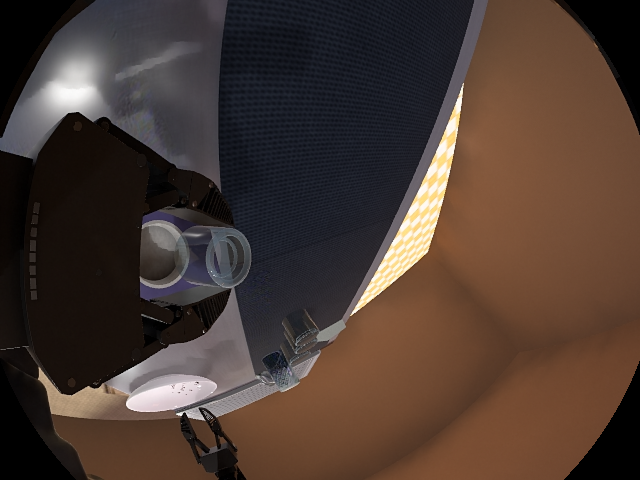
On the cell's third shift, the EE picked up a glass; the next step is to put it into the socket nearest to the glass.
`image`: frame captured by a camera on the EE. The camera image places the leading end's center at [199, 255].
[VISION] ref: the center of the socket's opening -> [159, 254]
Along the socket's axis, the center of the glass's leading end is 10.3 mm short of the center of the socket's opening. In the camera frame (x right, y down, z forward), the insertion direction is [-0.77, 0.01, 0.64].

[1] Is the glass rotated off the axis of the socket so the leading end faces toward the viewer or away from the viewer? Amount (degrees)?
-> 13° toward

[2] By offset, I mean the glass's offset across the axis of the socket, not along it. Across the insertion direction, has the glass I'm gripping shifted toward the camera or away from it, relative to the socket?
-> It has shifted away from the camera.

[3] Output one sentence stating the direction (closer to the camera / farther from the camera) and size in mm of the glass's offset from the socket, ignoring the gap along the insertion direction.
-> The glass is 33.4 mm farther from the camera.
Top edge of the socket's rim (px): [164, 223]
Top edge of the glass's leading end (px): [203, 226]
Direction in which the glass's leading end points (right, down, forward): [-0.89, -0.01, 0.45]
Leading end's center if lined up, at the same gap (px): [161, 254]
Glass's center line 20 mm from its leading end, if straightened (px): [208, 256]
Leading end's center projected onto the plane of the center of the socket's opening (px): [195, 254]
